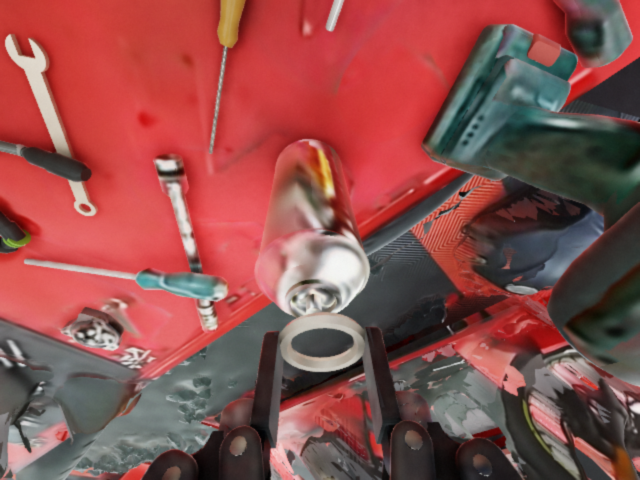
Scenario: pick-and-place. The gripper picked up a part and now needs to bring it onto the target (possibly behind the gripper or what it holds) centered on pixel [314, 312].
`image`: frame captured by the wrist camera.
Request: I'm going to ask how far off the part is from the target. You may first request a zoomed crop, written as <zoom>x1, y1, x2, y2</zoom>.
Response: <zoom>240, 260, 390, 410</zoom>
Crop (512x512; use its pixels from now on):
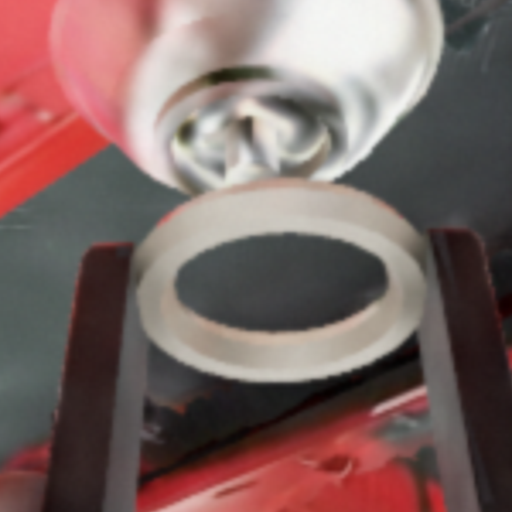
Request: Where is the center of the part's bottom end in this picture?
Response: (281, 269)
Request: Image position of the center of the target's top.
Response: (252, 178)
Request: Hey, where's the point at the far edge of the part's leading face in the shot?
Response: (283, 348)
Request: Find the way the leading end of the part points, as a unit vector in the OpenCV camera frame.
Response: [-0.03, -0.60, 0.80]
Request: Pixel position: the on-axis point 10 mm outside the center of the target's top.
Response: (254, 237)
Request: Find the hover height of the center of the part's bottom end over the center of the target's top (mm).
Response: 14.6 mm
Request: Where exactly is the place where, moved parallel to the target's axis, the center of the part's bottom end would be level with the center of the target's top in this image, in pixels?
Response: (275, 180)
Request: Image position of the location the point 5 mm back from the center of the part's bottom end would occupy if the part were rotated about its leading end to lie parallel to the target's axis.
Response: (283, 303)
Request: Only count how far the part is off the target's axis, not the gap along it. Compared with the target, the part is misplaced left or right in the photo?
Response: Right
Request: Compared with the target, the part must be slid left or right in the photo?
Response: Left
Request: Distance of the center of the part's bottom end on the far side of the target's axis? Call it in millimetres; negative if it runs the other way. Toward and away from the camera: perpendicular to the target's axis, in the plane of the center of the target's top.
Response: 0.8
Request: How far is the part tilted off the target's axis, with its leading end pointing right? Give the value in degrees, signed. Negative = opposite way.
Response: 1
